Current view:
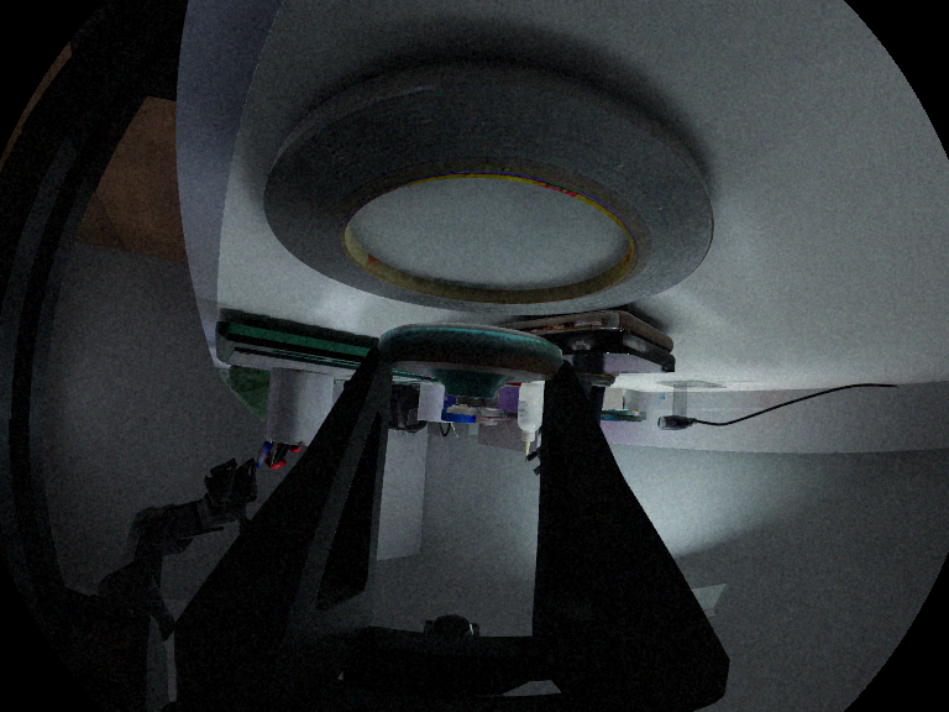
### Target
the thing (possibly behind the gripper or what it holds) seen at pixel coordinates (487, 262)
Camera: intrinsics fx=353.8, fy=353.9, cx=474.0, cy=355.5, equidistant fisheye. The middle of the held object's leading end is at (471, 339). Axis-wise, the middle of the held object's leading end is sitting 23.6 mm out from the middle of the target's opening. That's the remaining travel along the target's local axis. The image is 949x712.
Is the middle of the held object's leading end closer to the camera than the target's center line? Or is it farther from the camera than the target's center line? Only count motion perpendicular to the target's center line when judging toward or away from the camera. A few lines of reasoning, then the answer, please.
Leading end at (471, 339), target at (487, 262)
Gap along the axis ≈ 23.6 mm
Pushed straight in, it lands at (479, 249)
Its miss has a component of 12.9 px closer to the camera
Scale that way ≈ 1.51 px/mm
Offset = 12.9 / 1.51 = 8.5 mm
Answer: closer
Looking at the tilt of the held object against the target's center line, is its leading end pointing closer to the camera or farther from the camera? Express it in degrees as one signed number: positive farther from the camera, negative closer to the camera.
0
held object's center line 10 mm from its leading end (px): (468, 380)
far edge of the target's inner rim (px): (483, 302)
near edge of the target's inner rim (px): (496, 178)
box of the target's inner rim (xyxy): [344, 177, 632, 303]
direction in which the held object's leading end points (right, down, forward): [0.08, -0.99, 0.13]
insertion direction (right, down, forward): [0.08, -0.99, 0.14]
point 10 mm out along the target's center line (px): (484, 296)
